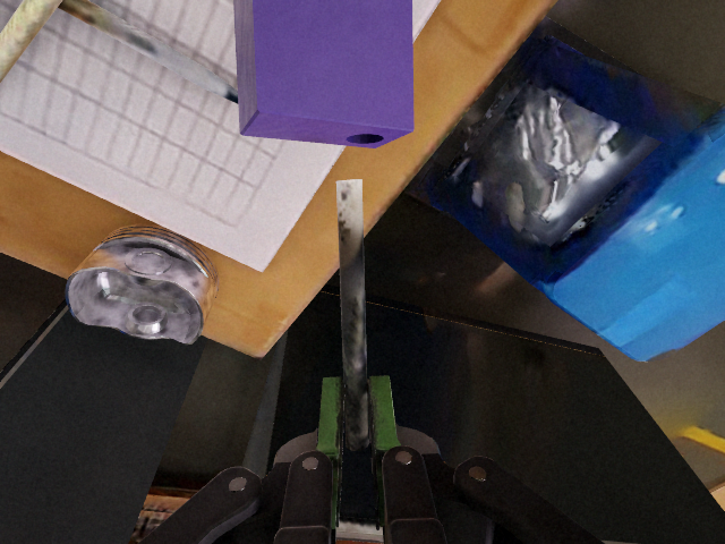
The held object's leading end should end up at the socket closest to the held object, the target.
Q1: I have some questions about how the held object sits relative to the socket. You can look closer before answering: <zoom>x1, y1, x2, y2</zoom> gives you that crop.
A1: <zoom>250, 80, 440, 270</zoom>
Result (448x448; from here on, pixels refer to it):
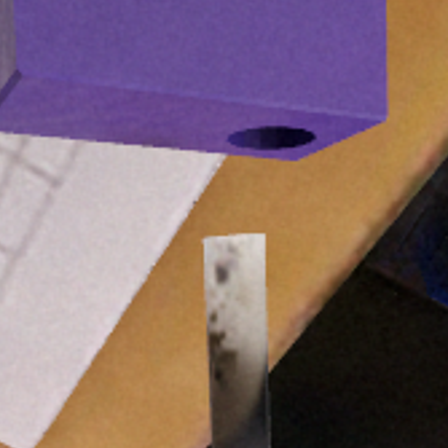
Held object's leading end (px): (233, 235)
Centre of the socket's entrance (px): (271, 138)
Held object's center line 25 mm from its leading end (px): (239, 405)
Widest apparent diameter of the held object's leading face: 61 px
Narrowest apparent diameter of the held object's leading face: 4 px
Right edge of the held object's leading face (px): (264, 234)
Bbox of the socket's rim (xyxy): [226, 126, 315, 149]
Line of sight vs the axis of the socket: 76 degrees
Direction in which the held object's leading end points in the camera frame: [-0.03, -0.98, -0.17]
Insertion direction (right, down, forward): [-0.02, -1.00, -0.08]
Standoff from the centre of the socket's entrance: 13.2 mm
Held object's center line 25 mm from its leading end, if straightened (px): (238, 407)
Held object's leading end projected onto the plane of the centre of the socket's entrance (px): (231, 142)
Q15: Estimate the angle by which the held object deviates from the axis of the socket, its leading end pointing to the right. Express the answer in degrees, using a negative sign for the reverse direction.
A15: 0
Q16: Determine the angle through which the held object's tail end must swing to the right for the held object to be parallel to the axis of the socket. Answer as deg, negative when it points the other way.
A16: 0
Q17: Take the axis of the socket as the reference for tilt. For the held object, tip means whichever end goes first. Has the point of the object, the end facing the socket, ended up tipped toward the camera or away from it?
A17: Toward the camera
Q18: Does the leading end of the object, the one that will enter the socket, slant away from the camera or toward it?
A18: toward
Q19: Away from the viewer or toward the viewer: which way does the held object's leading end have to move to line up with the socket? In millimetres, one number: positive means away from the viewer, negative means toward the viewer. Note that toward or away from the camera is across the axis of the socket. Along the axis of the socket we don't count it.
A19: -1.8
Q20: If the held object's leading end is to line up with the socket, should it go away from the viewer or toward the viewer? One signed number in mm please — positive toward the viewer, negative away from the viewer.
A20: 1.8
